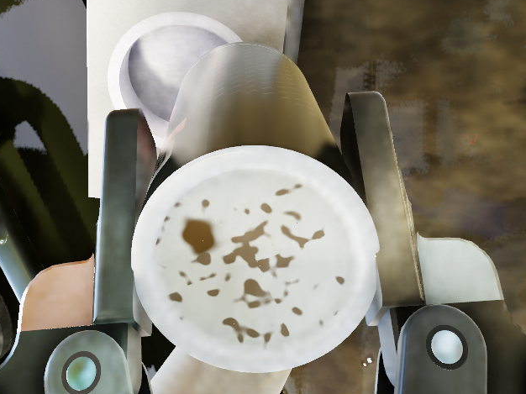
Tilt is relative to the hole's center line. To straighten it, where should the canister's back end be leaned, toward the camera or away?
It should be leaned away from the camera.

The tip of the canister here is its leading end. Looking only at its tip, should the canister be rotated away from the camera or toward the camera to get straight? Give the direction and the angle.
Toward the camera, 9°

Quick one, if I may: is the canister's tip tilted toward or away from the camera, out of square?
Away

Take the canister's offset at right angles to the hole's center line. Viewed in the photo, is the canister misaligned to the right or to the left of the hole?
Right

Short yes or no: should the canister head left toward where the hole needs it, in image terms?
Yes
